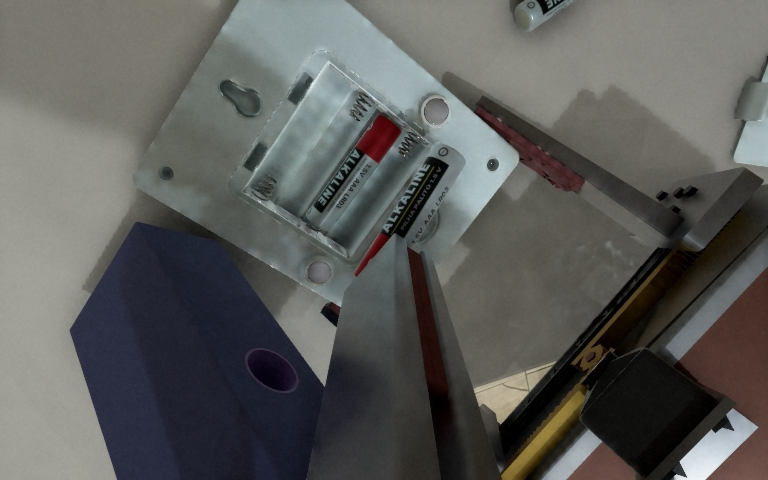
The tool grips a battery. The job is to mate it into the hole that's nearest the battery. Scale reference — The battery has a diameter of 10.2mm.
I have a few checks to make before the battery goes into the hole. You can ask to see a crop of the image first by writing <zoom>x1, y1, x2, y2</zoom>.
<zoom>140, 120, 500, 480</zoom>
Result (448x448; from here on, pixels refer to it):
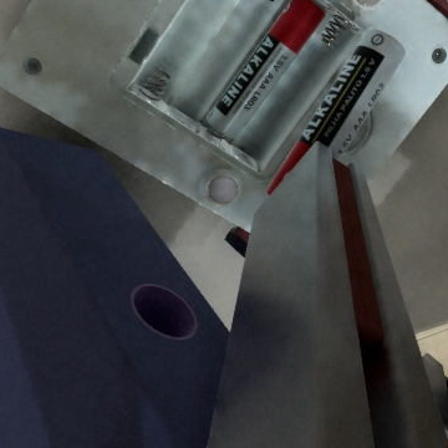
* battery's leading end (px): (281, 209)
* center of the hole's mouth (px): (165, 310)
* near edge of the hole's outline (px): (151, 327)
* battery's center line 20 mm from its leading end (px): (330, 131)
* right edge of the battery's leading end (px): (301, 221)
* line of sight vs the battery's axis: 87 degrees
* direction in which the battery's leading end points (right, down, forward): [-0.53, 0.84, -0.08]
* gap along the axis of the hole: 32.9 mm
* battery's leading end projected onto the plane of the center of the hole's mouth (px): (197, 321)
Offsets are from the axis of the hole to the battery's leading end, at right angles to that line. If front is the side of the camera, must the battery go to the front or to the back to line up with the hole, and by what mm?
To the front, 4.1 mm.
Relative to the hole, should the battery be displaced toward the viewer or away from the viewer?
Toward the viewer
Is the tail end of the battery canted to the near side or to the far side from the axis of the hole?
far side
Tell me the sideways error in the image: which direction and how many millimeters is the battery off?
Right, 7.3 mm
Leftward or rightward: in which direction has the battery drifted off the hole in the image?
Rightward
